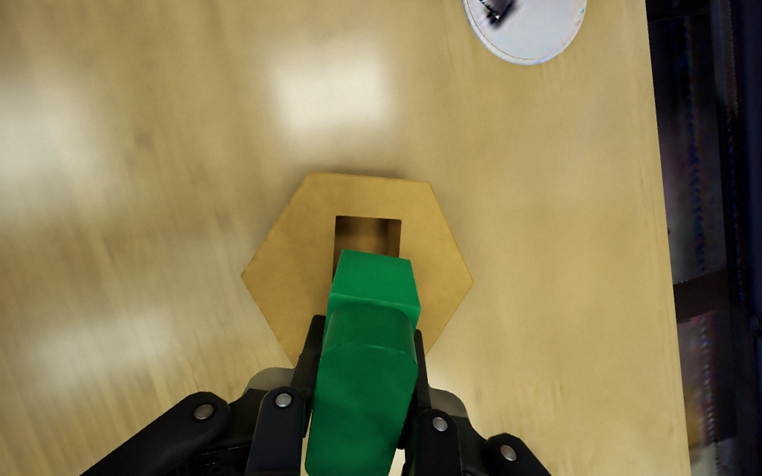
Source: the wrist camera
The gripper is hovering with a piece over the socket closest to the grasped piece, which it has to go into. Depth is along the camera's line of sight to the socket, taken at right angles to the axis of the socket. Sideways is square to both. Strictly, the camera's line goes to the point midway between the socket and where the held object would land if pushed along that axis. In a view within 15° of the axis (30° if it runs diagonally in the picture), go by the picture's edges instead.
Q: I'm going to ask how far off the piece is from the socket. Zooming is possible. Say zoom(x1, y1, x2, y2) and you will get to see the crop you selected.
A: zoom(280, 166, 590, 476)
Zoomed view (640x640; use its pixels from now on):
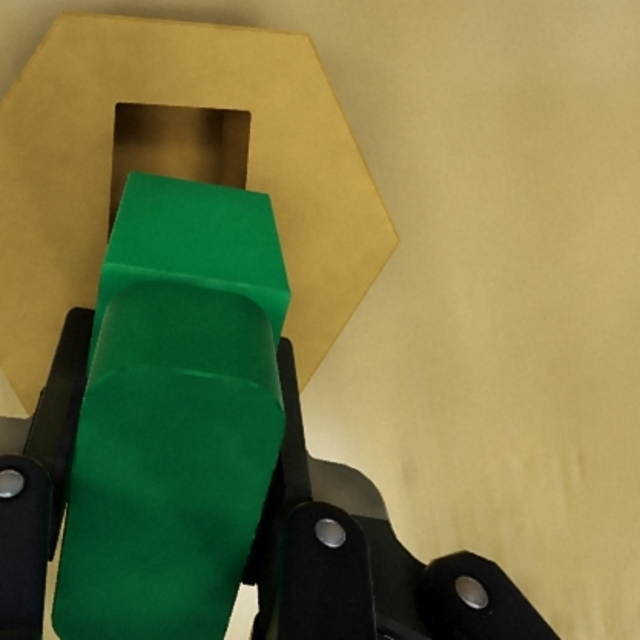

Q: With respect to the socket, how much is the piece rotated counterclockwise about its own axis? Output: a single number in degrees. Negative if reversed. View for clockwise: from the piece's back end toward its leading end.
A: -5

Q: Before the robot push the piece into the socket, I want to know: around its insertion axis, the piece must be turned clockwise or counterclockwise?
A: Counterclockwise

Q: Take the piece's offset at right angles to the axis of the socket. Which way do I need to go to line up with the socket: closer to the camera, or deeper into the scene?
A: Closer to the camera.

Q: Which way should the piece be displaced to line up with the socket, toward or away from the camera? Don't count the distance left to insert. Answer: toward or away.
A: toward

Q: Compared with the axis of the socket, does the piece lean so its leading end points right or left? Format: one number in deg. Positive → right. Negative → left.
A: 15

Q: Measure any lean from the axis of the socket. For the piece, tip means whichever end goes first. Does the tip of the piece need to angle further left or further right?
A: Further left

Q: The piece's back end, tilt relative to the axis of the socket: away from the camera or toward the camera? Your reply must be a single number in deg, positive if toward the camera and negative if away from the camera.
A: -10

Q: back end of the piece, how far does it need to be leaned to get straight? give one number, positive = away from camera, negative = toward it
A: -10°

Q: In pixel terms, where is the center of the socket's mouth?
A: (176, 235)

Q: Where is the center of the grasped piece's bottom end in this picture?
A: (176, 303)

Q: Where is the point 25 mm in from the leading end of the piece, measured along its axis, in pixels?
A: (171, 378)

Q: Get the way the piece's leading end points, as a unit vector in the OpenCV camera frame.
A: [0.00, -0.36, 0.93]

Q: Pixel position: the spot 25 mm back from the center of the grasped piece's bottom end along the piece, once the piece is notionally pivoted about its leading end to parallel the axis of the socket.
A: (192, 347)

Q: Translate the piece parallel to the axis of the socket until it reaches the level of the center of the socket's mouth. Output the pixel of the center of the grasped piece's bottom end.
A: (167, 279)
